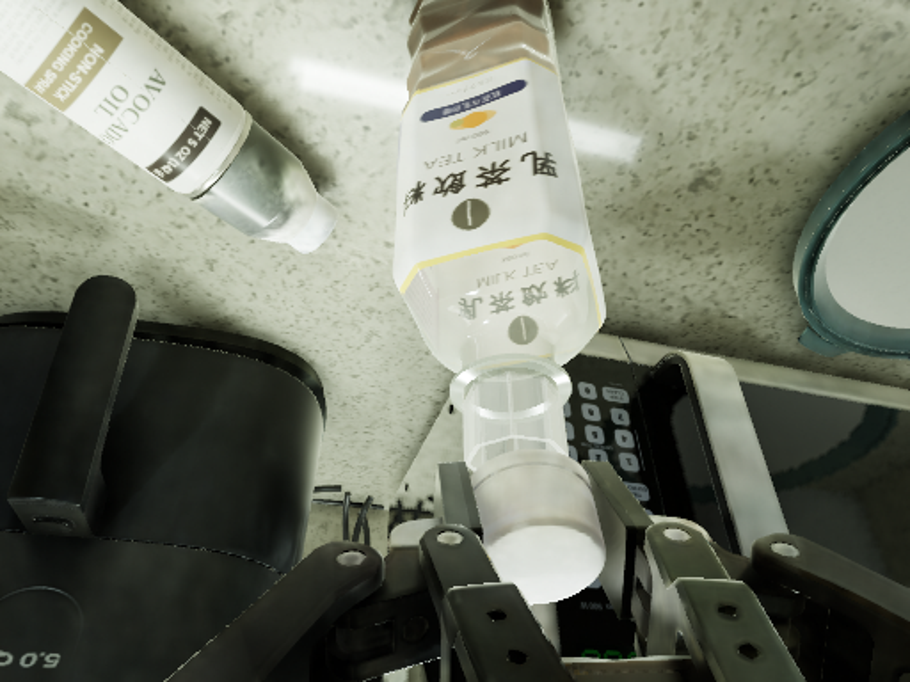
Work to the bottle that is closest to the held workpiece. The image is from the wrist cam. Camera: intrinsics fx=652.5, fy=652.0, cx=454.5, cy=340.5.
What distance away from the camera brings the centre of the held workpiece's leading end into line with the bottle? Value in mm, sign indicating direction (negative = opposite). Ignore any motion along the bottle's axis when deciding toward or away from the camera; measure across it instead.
-3.1
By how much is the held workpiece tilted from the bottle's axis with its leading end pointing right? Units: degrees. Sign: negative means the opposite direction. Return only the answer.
-3.8
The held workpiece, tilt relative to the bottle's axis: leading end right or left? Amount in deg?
3.8° left
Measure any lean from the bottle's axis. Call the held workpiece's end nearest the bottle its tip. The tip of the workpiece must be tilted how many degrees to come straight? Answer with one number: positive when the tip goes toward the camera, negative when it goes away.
+15.7°
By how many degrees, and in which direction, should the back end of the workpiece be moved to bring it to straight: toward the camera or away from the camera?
15.7°, away from the camera
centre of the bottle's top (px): (515, 460)
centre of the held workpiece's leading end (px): (526, 491)
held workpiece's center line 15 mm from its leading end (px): (535, 541)
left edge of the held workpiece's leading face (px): (463, 498)
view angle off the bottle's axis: 63.2°
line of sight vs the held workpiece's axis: 50.3°
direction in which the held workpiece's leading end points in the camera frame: [-0.05, -0.59, 0.80]
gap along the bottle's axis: 7.3 mm
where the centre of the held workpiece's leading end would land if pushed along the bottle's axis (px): (524, 465)
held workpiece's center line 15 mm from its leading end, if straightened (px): (531, 550)
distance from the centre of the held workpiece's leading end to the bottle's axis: 3.7 mm
